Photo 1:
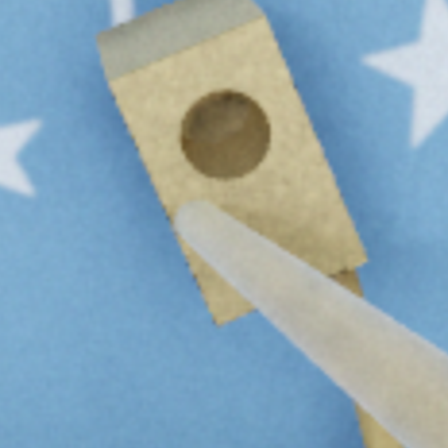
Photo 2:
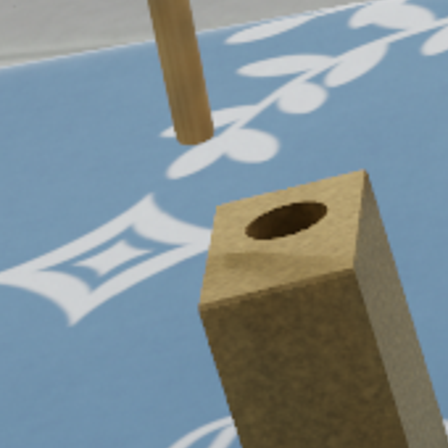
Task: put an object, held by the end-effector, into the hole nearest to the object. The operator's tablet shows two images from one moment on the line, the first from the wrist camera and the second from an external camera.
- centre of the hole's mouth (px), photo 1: [225, 135]
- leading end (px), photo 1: [196, 220]
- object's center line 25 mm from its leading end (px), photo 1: [234, 250]
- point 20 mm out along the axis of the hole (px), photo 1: [243, 170]
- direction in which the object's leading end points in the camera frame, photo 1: [-0.24, -0.11, 0.97]
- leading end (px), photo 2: [196, 140]
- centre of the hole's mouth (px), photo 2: [286, 220]
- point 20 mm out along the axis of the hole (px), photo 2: [234, 51]
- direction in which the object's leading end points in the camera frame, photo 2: [0.18, 0.94, 0.29]
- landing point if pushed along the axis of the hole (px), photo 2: [230, 248]
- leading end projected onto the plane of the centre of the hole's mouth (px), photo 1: [186, 195]
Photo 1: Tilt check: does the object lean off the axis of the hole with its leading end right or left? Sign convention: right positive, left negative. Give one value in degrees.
-3
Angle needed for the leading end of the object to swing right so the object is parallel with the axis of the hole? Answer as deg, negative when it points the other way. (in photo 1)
3
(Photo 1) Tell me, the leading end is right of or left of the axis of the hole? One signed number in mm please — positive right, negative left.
-4
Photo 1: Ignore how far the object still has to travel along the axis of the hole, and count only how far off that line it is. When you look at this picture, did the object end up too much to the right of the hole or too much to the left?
left
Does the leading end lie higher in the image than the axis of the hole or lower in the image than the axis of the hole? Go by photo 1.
lower
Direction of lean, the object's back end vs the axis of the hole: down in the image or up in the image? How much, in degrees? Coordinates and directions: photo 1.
6° up
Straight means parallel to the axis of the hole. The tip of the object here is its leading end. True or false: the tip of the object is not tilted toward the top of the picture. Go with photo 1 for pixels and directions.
True
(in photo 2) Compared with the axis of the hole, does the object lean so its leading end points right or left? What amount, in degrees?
6° left
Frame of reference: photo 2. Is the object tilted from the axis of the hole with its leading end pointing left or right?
left
